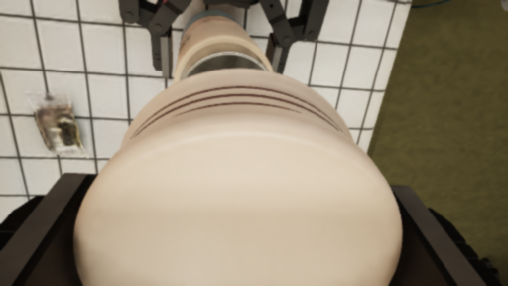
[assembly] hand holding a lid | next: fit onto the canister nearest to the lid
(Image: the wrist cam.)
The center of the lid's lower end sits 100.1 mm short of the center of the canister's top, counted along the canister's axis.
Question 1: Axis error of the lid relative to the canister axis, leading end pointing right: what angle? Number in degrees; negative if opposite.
6
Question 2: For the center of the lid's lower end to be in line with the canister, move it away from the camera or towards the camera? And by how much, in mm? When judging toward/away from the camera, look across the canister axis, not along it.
15 mm away
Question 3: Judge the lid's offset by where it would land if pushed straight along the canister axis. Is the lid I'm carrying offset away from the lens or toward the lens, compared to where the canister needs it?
It's offset toward the lens.
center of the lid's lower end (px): (239, 183)
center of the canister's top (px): (229, 102)
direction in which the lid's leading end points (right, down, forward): [-0.05, -0.47, 0.88]
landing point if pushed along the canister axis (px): (217, 78)
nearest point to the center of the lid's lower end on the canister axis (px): (259, 220)
